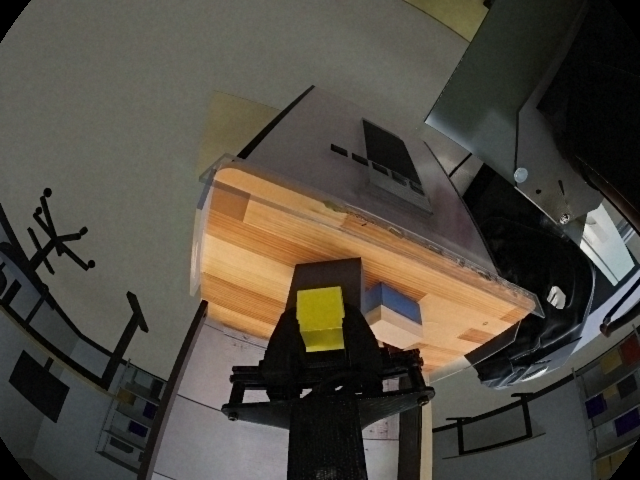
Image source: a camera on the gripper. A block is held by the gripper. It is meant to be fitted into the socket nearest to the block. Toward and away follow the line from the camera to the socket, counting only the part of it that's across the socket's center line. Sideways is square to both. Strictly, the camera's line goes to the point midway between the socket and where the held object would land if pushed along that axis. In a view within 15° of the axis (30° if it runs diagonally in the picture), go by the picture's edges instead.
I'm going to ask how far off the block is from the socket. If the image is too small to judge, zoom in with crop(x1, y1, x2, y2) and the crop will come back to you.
crop(270, 280, 410, 420)
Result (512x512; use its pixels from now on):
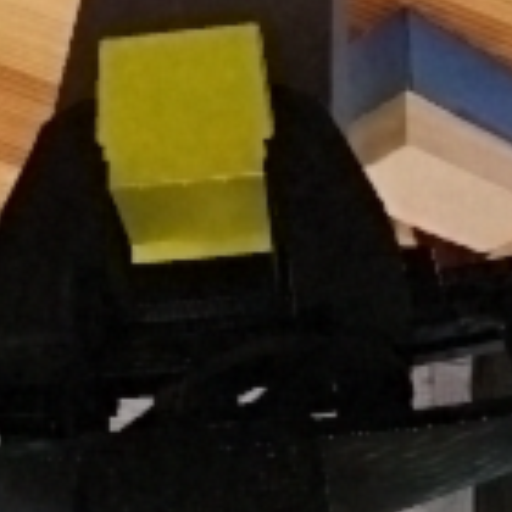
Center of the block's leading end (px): (202, 186)
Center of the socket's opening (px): (164, 201)
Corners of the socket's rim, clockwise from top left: (106, 138), (242, 132), (229, 271), (81, 271)
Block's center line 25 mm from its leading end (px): (186, 115)
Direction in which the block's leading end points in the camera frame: [0.12, 0.74, 0.66]
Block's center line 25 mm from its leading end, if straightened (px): (164, 113)
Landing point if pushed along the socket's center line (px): (209, 201)
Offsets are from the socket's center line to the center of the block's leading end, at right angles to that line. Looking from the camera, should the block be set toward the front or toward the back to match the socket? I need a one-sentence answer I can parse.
It should be set toward the back.
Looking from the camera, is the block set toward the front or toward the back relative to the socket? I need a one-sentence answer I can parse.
It is set toward the front.
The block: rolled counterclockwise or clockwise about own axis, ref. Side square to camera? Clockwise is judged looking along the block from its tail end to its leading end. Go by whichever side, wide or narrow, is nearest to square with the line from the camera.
Clockwise
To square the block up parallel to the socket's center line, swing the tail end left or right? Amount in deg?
Left, 7 degrees
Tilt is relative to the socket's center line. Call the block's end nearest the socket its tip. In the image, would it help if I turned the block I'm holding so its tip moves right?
Yes
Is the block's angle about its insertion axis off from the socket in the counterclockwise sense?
Yes.
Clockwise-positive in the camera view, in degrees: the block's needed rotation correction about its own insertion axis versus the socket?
8°
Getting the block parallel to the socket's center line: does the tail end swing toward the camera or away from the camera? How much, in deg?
Away, 5 degrees
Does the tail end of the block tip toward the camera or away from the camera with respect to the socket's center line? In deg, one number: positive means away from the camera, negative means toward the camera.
-5
